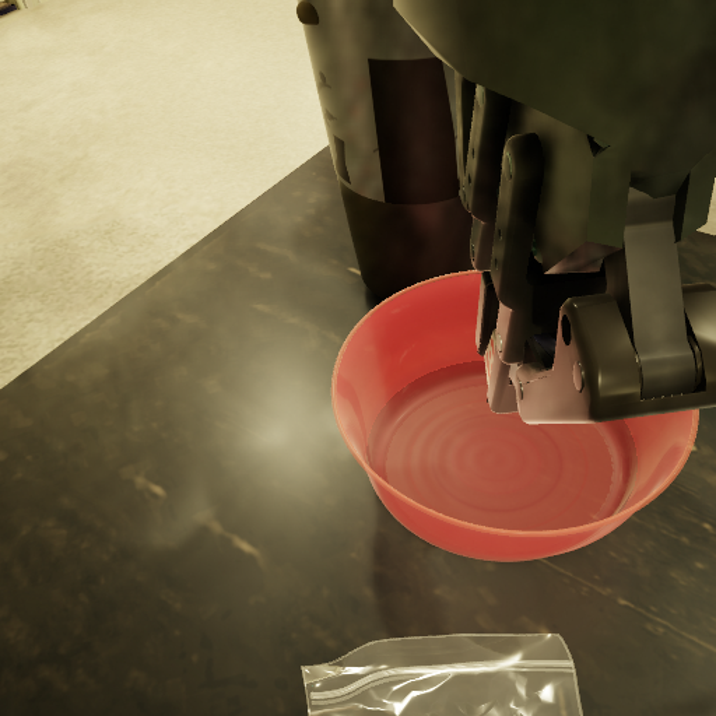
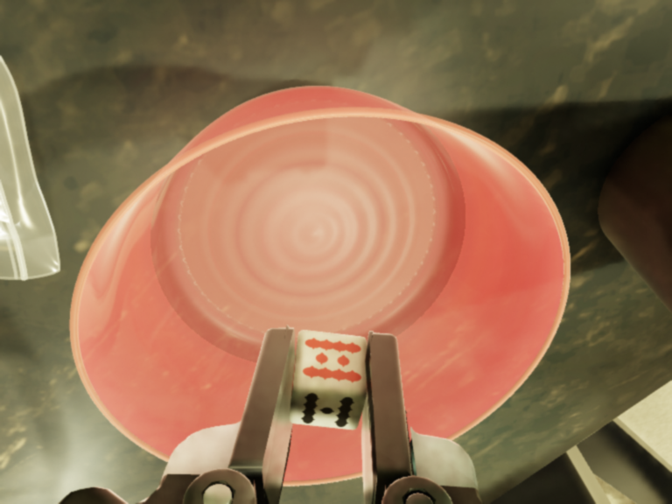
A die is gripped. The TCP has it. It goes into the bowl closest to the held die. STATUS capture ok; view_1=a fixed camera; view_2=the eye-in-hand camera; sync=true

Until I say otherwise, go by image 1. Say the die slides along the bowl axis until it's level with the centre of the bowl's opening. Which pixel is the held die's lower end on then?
[508, 382]
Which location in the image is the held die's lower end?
[509, 376]
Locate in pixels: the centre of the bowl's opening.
[507, 378]
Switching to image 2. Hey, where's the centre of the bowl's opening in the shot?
[334, 342]
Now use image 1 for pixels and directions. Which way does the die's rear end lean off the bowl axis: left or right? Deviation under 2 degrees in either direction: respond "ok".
right
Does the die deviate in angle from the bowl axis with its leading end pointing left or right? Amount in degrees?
11 degrees left
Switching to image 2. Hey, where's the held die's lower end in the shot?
[329, 351]
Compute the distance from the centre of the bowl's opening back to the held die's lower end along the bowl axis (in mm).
3
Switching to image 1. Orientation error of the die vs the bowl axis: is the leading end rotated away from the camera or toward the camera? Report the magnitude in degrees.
9 degrees away
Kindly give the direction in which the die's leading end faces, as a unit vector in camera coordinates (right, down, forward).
[-0.08, 0.56, 0.82]
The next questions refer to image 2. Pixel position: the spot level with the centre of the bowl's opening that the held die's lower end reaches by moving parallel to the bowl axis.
[327, 342]
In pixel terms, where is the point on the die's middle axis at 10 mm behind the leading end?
[327, 387]
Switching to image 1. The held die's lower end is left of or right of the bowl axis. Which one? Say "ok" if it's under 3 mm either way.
ok
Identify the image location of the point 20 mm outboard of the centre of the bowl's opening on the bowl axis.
[511, 334]
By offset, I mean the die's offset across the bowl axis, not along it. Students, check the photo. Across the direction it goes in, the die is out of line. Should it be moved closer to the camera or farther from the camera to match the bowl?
Farther
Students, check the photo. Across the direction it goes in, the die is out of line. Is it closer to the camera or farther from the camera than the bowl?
Closer
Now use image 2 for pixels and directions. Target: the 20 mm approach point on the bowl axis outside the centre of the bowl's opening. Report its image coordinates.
[349, 407]
